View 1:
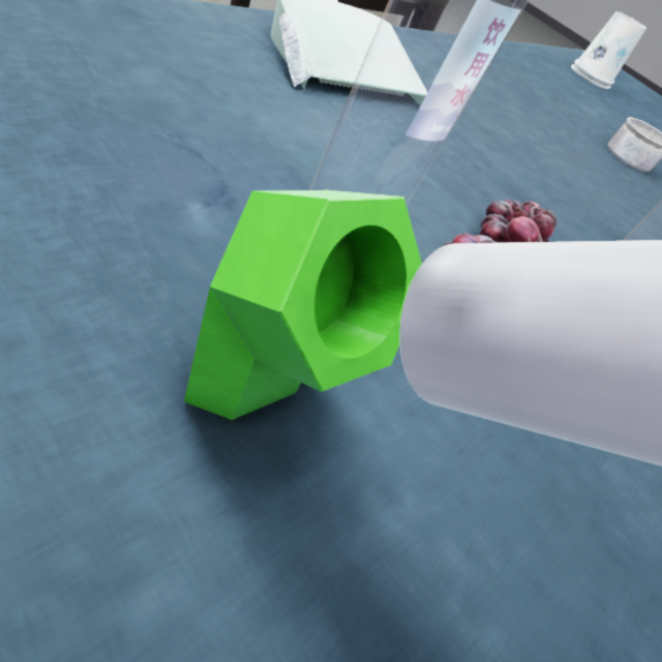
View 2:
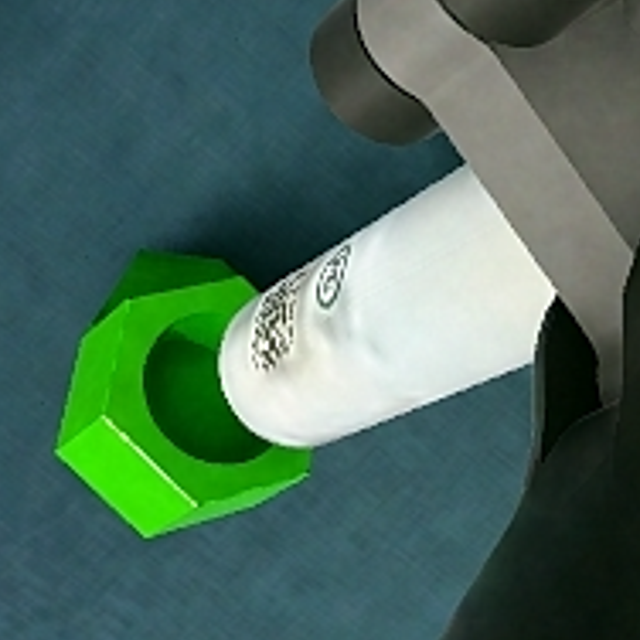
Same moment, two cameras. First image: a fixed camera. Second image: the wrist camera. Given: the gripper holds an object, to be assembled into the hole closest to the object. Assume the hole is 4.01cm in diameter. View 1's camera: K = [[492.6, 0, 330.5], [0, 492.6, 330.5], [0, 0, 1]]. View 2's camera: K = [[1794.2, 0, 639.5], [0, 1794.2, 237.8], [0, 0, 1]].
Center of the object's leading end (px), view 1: (449, 325)
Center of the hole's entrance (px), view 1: (364, 293)
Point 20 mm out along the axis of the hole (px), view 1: (419, 308)
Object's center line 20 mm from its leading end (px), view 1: (529, 335)
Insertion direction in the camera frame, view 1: [-0.69, -0.25, 0.68]
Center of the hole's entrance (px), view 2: (220, 387)
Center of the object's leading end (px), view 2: (297, 367)
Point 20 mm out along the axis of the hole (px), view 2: (252, 363)
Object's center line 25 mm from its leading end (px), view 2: (336, 347)
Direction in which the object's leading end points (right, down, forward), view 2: [-0.51, 0.24, 0.83]
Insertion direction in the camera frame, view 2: [-0.57, 0.35, 0.74]
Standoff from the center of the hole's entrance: 34.0 mm
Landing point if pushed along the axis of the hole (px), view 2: (239, 406)
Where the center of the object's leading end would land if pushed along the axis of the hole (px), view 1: (348, 296)
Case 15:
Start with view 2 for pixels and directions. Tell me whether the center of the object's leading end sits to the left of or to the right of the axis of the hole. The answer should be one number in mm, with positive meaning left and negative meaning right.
-5.5
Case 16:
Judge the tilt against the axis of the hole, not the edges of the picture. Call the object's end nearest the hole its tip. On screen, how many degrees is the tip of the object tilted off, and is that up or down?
7.5°, up
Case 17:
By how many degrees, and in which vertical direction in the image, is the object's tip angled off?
7.5° up
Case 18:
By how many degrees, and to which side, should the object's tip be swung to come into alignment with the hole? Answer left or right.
3.9 degrees, left
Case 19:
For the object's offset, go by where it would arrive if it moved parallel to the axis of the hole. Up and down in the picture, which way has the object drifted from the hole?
Down
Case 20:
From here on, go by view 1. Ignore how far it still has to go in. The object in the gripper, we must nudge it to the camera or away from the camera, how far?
Away from the camera, 6.6 mm.
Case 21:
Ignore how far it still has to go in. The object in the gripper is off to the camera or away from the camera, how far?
To the camera, 6.6 mm.
